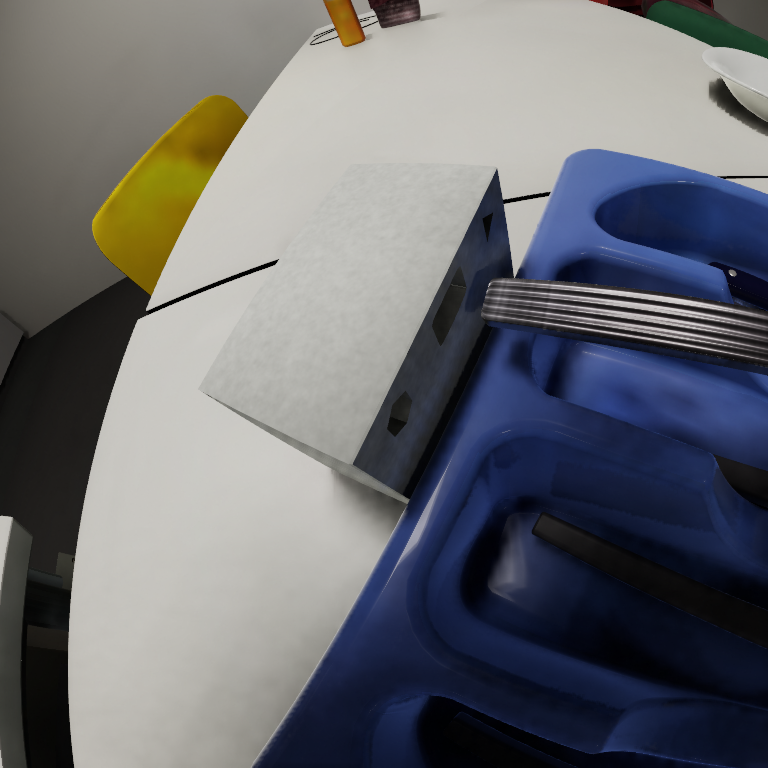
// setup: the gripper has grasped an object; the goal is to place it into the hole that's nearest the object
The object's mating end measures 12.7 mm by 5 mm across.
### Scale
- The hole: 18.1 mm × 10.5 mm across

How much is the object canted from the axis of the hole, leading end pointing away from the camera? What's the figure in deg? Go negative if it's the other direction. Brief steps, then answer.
If it were straight, the object would be seen about 73° from end-on
It's seen about 65° from end-on
Its rear end leans 73 - 65 = 8° nearer to the camera, so its leading end points further from the camera
So: +8
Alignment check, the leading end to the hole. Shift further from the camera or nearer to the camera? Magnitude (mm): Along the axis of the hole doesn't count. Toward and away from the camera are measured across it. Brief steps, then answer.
Leading end at [488, 301], hole at [450, 306]
Gap along the axis ≈ 6.9 mm
Pushed straight in, it lands at [462, 295]
Its miss has a component of 9.3 px further from the camera
Scale that way ≈ 1.47 px/mm
Offset = 9.3 / 1.47 = 6.3 mm
So: Nearer, 6.3 mm
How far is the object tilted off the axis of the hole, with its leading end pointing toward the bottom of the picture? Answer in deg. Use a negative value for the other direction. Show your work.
Leading end at [488, 301]
50 mm back along its center line: [698, 330]
If it were straight, that would be at [689, 354]
The difference has a component of 24.2 px toward the top of the picture
At about 4.65 px/mm, that's 24.2 / 4.65 = 5.2 mm
Its rear end leans asin(5.2 / 50) = 6° that way, so its leading end points toward the bottom of the picture
So: +6
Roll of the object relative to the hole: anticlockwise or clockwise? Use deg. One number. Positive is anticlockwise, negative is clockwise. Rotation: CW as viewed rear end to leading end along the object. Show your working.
Across its leading end, its midline runs from [481, 322] to [493, 280]
Matched to the hole, that would run from [480, 320] to [495, 283]
So it's rolled about 10° anticlockwise
So: +10
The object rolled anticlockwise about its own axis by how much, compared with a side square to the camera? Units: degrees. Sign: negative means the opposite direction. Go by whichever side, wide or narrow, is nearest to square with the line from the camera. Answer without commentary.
-26
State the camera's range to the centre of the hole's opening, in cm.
9.5 cm
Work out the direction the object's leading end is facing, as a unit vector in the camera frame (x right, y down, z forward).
[-0.77, -0.18, 0.61]
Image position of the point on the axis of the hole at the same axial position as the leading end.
[477, 311]
